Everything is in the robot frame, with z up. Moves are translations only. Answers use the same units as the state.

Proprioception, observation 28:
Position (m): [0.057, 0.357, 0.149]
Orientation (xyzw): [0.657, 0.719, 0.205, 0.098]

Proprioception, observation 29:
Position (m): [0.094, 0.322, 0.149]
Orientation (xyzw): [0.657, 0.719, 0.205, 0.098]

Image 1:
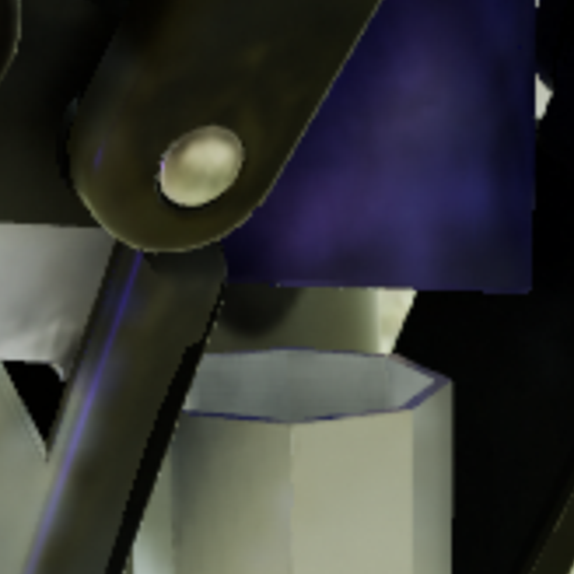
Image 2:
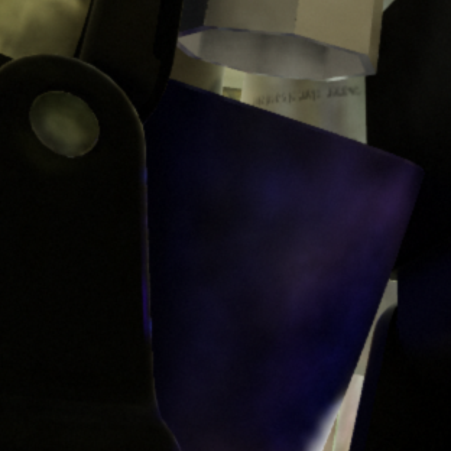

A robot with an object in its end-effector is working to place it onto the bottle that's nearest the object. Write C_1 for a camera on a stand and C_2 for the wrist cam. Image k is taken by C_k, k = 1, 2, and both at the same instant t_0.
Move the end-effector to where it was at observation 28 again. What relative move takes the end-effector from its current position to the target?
[-0.037, 0.035, 0.000]

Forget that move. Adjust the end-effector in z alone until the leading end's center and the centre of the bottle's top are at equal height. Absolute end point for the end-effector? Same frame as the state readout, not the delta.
[0.094, 0.322, 0.142]

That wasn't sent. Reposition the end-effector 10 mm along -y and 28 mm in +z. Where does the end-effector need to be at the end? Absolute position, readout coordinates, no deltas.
[0.094, 0.312, 0.177]
